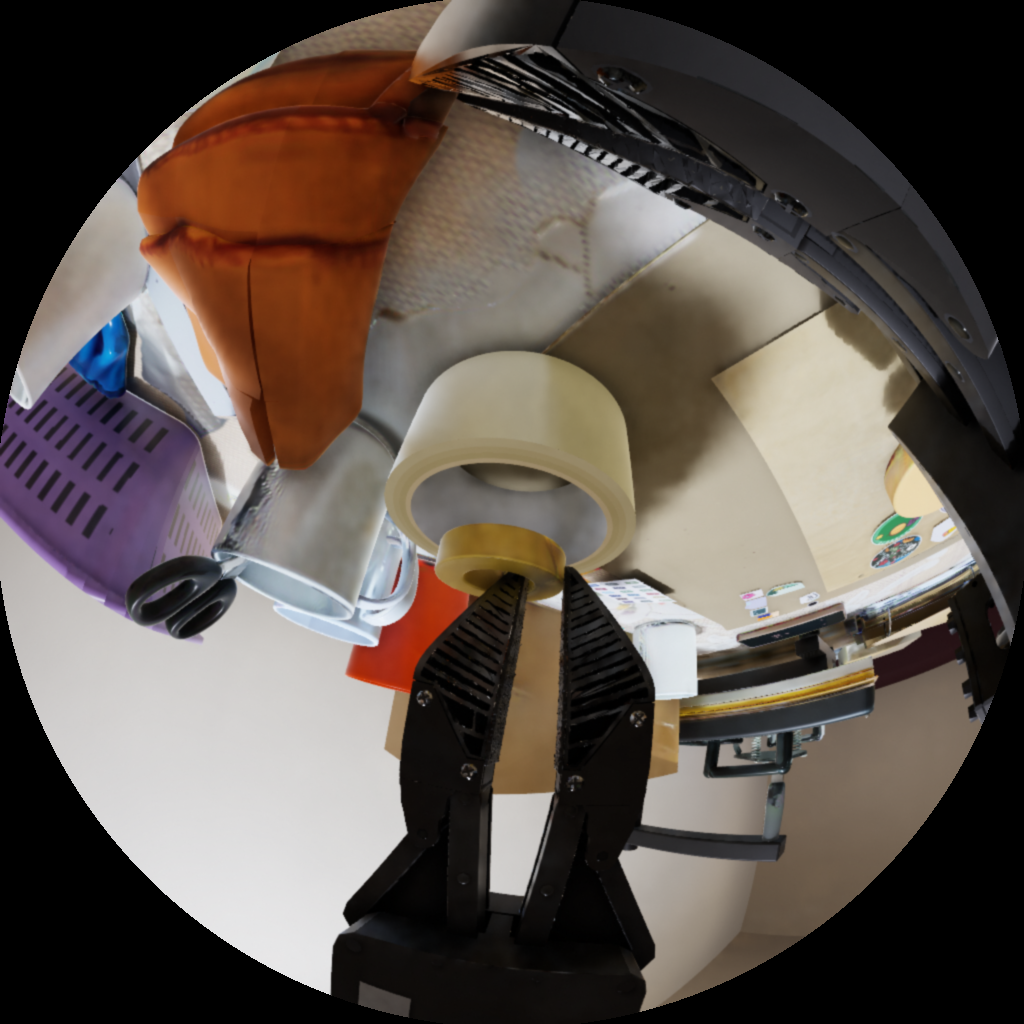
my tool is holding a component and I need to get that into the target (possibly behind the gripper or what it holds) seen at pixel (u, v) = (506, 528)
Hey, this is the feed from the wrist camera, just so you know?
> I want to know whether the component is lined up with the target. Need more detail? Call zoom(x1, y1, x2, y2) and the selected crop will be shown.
zoom(280, 360, 700, 780)
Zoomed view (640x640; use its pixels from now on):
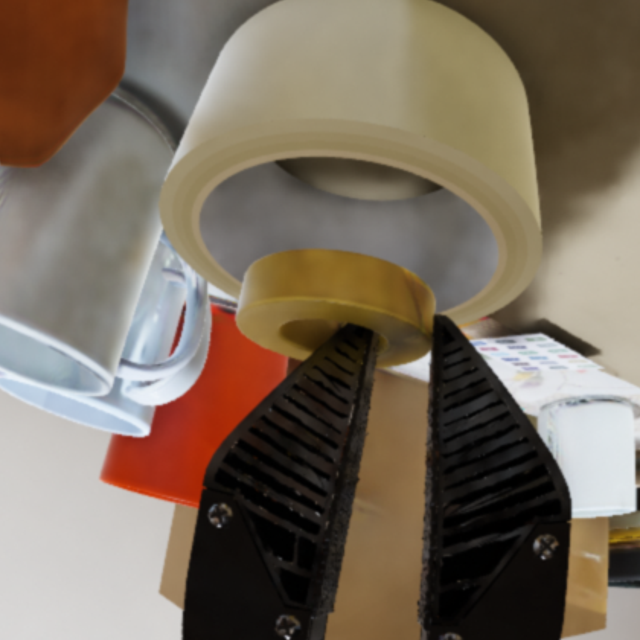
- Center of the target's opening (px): (345, 257)
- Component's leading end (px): (339, 293)
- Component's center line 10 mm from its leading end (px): (333, 332)
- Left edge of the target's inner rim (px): (199, 234)
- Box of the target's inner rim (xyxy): [198, 157, 498, 320]
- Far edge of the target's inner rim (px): (336, 317)
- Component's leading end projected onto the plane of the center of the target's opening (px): (344, 260)
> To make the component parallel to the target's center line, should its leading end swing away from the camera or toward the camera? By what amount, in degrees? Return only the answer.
3° away
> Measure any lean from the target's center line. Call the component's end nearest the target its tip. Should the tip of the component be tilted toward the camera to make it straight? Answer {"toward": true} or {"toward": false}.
{"toward": false}
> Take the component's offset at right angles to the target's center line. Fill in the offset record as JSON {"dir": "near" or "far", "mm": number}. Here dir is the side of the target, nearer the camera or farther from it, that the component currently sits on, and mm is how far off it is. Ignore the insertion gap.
{"dir": "far", "mm": 1.6}
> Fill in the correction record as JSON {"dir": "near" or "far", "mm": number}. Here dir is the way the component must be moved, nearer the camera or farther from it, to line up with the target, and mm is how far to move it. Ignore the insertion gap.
{"dir": "near", "mm": 1.6}
